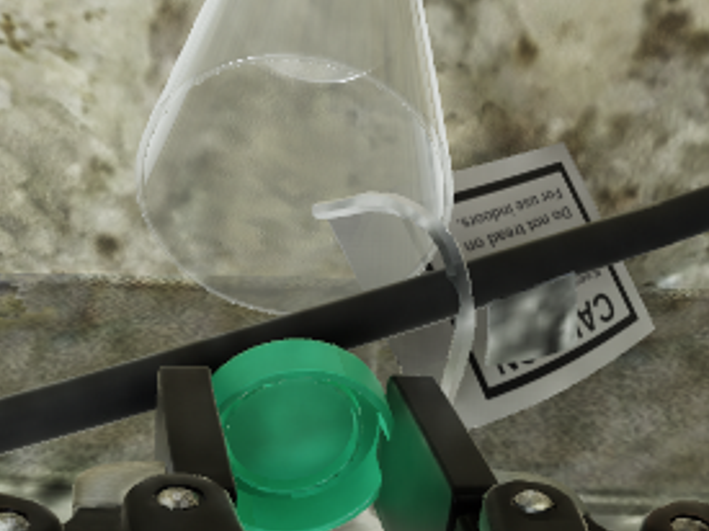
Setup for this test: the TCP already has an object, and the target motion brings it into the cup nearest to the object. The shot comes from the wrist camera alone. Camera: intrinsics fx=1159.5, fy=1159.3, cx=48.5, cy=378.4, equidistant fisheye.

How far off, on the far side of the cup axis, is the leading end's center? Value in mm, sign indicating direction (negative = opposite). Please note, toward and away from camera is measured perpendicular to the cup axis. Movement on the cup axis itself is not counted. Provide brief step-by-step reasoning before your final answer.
Leading end at (288, 422), cup at (292, 195)
Gap along the axis ≈ 35.2 mm
Pushed straight in, it lands at (308, 276)
Its miss has a component of 77.3 px farther from the camera
Scale that way ≈ 4.74 px/mm
Offset = 77.3 / 4.74 = 16.3 mm
=> 16.3
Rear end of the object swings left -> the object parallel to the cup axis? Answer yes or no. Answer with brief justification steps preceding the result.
Leading end at (288, 422)
10 mm back along its center line: (297, 462)
If it were straight, that would be at (281, 471)
The difference has a component of 13.9 px right
At about 6.9 px/mm, that's 13.9 / 6.9 = 2.0 mm
Its rear end leans asin(2.0 / 10) = 12° that way, so its leading end points left
=> yes
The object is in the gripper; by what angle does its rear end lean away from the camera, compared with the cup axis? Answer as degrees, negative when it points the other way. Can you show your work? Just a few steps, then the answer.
Leading end at (288, 422)
10 mm back along its center line: (297, 462)
If it were straight, that would be at (281, 471)
The difference has a component of 9.9 px closer to the camera
At about 4.62 px/mm, that's 9.9 / 4.62 = 2.1 mm
Its rear end leans asin(2.1 / 10) = 12° that way, so its leading end points farther from the camera
=> -12
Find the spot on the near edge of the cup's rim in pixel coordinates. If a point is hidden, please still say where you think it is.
(307, 62)
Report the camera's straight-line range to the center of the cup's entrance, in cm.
19.2 cm
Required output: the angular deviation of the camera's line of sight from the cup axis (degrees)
35°
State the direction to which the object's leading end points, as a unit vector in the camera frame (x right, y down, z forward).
[0.05, -0.54, 0.84]
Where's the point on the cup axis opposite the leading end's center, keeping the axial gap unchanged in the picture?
(270, 338)
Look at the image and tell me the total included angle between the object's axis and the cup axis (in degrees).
17°
